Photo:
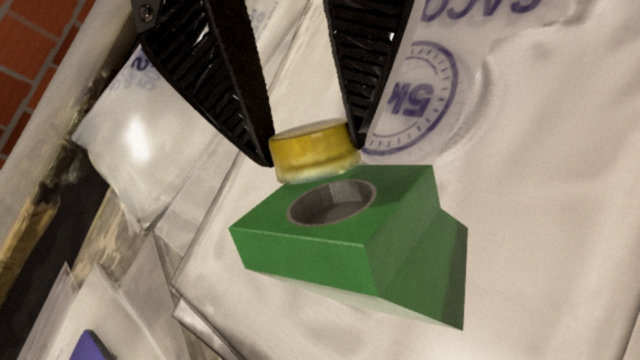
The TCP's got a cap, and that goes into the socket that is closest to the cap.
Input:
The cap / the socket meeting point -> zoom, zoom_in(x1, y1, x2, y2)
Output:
zoom_in(240, 110, 410, 280)
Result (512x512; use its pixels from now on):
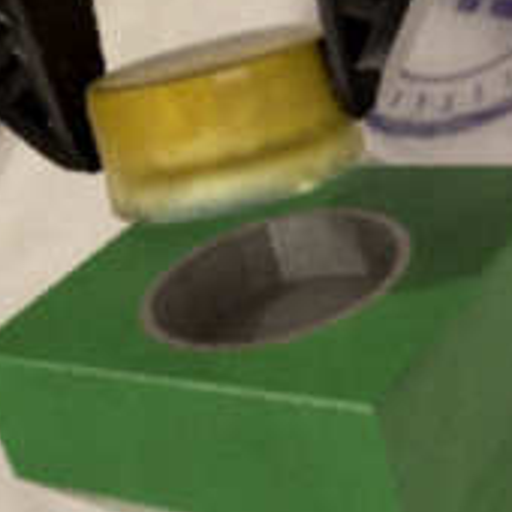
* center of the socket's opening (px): [273, 274]
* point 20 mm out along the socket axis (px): [223, 112]
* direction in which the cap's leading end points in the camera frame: [0.24, 0.94, 0.24]
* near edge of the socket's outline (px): [291, 333]
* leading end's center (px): [240, 178]
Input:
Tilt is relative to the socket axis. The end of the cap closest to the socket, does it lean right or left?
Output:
It leans left.
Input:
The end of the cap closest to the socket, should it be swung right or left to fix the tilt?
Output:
It should be swung right.
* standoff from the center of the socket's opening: 12.8 mm
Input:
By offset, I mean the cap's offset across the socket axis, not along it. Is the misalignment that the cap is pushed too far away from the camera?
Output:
No
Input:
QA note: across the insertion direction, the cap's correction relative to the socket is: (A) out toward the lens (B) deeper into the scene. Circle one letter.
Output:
B
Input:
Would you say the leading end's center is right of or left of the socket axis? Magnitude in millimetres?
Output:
left, 0.4 mm
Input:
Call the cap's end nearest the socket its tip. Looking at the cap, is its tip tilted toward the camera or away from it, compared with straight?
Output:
toward
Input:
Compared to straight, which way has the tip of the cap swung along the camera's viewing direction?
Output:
Toward the camera
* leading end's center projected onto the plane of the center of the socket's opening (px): [272, 281]
